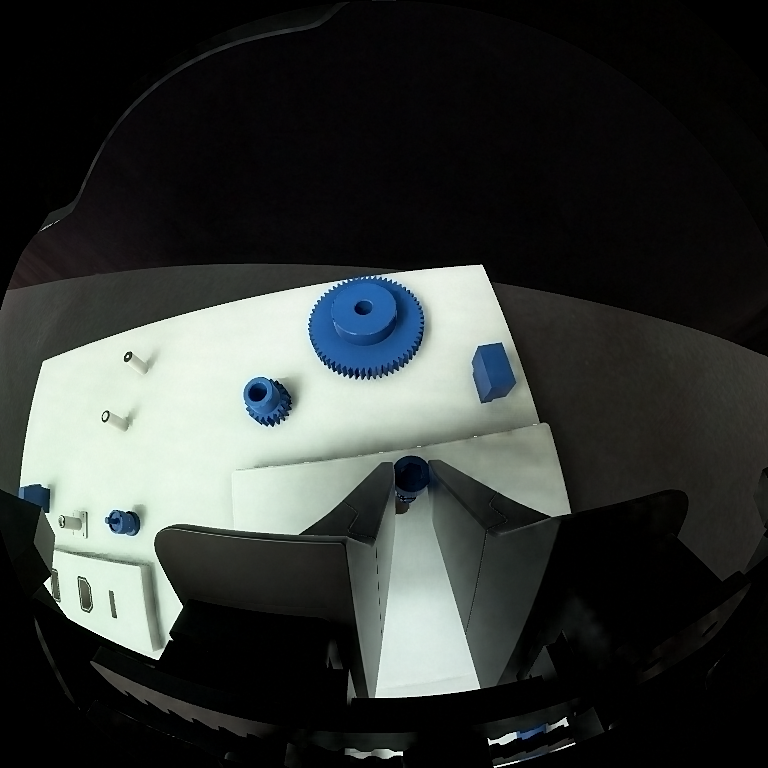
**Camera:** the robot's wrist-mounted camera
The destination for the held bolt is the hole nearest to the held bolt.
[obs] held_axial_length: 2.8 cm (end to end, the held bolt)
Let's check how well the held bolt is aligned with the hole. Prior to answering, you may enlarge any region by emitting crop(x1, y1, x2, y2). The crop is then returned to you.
crop(360, 450, 460, 550)
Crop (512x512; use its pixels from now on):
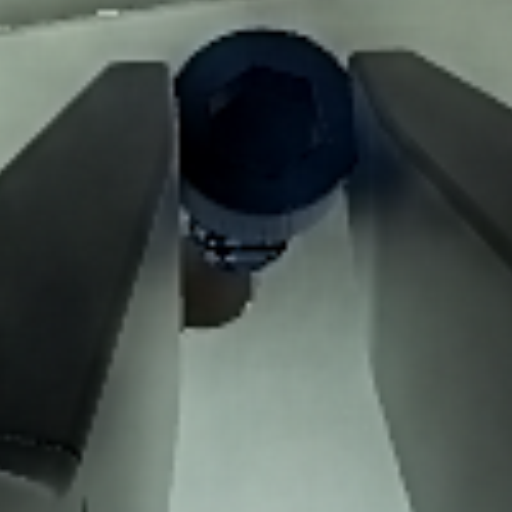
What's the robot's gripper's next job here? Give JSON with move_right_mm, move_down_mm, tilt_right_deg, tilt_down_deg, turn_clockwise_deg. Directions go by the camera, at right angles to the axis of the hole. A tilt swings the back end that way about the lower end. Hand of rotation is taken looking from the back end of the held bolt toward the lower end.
{"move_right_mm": -2.9, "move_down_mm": 3.6, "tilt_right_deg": -1, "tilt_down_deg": 8, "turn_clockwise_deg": 0}
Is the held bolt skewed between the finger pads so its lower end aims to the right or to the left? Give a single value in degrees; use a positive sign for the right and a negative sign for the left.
0
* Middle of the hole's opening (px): (203, 273)
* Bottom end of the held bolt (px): (241, 222)
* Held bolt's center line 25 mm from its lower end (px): (261, 134)
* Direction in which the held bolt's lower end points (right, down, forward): [0.01, 0.53, 0.85]
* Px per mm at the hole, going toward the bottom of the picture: 12.1
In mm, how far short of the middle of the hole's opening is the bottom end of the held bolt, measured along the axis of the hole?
Can't tell exactly when looking along the axis: roughly 2 to 17 mm. A look from the side would help.
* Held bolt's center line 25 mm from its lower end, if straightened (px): (252, 188)
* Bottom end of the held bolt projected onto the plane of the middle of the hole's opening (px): (239, 229)
